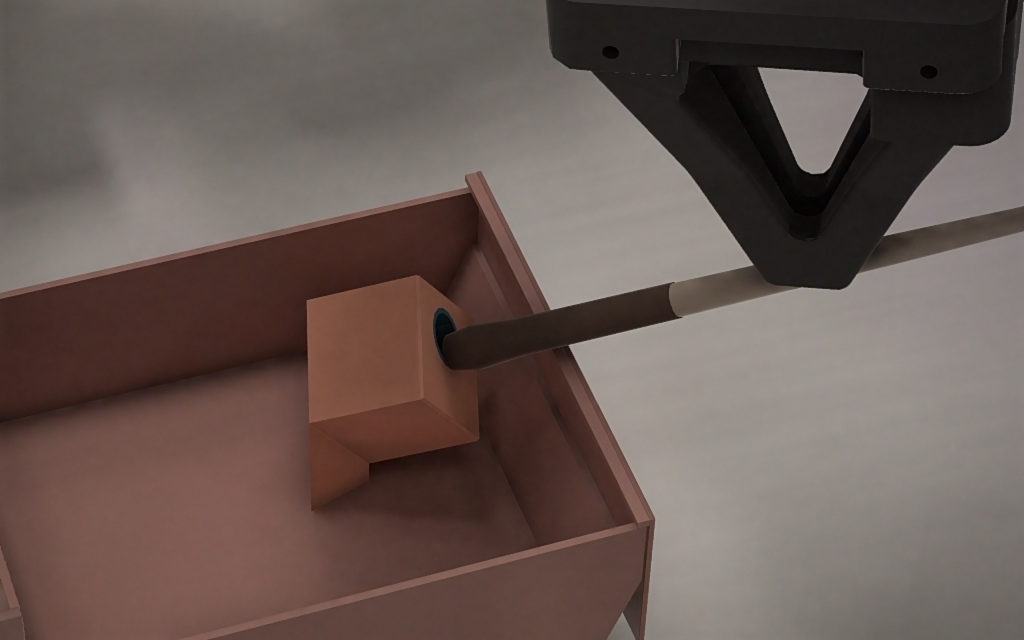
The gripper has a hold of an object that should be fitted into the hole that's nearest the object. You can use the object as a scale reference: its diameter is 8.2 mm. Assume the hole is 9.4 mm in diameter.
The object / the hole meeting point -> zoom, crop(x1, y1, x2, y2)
crop(430, 230, 670, 470)
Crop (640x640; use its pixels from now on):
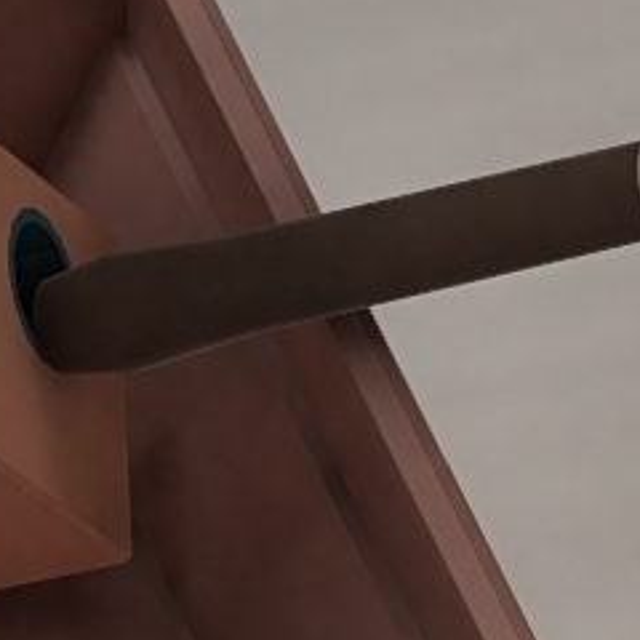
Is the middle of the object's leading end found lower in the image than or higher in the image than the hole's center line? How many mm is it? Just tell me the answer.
2.8 mm lower
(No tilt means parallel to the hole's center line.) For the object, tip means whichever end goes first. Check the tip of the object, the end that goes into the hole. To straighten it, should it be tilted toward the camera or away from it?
Toward the camera
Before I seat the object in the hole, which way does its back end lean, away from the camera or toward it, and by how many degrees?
Toward the camera, by 4 degrees.
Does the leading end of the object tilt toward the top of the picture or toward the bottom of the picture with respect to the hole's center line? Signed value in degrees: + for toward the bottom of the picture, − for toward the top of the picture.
1
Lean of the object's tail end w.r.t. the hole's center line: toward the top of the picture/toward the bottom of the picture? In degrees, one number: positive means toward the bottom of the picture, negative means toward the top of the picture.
-1
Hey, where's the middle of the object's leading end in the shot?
[57, 328]
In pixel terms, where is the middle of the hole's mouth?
[44, 288]
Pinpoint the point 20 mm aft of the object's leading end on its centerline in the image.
[316, 267]
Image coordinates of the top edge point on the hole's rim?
[29, 220]
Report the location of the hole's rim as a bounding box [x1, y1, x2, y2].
[14, 221, 74, 356]
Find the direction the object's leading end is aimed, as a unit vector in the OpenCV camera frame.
[-0.88, 0.21, 0.43]
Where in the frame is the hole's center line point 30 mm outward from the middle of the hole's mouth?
[448, 199]
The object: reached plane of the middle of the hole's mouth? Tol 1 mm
Yes
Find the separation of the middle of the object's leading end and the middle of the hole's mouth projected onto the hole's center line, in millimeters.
0.6
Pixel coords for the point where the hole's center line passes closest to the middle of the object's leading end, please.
[52, 287]
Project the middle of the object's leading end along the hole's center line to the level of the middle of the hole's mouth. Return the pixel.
[49, 329]
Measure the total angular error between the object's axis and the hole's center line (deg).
4
